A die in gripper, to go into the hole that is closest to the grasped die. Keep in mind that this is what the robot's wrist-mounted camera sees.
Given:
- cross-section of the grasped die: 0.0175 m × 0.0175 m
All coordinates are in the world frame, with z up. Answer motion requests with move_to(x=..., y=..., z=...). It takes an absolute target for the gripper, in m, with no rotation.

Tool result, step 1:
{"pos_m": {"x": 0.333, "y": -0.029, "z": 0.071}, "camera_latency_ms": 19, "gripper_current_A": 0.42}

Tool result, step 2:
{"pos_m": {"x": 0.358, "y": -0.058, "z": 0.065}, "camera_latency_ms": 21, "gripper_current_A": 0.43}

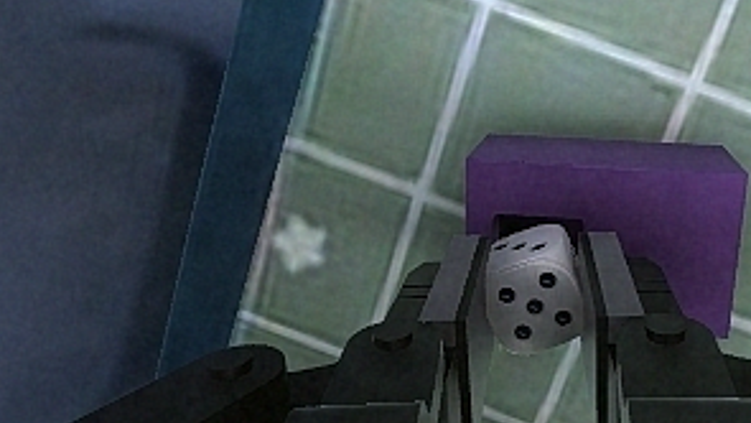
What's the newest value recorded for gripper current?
0.43 A

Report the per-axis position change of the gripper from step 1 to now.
{"x": 0.025, "y": -0.029, "z": -0.006}

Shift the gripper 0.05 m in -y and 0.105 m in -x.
move_to(x=0.253, y=-0.108, z=0.065)
